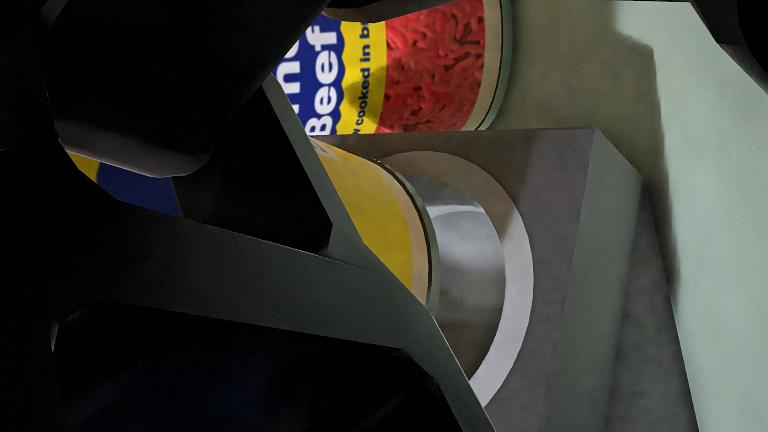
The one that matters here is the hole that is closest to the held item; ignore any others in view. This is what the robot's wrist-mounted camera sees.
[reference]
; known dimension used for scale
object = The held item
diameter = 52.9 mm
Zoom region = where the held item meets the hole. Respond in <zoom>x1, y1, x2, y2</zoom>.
<zoom>180, 2, 610, 432</zoom>
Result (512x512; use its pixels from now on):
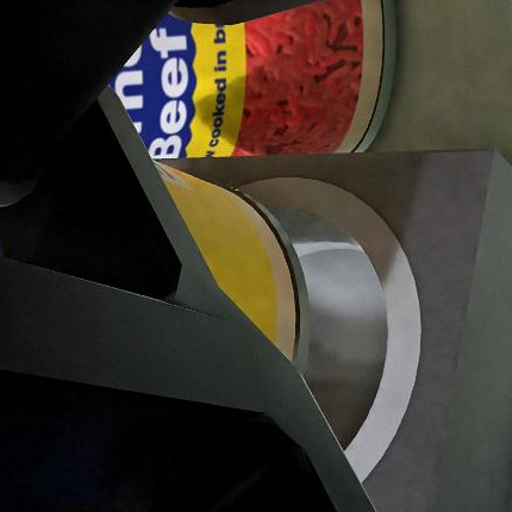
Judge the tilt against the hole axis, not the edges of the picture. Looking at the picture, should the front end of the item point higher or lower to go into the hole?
lower
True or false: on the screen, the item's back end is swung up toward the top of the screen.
False
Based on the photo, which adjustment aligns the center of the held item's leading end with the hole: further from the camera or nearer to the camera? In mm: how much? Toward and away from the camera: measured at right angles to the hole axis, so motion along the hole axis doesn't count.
4.2 mm nearer
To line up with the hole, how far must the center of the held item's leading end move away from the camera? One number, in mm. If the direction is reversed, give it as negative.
-4.2
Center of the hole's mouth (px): [249, 349]
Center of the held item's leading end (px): [175, 336]
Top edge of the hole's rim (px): [308, 210]
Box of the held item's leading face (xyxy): [62, 181, 310, 499]
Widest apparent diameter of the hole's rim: 308 px
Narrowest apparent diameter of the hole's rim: 245 px
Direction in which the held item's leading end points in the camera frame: [0.59, 0.19, 0.79]
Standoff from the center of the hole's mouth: 14.7 mm
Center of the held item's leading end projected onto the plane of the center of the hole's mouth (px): [226, 357]
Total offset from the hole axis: 5.1 mm
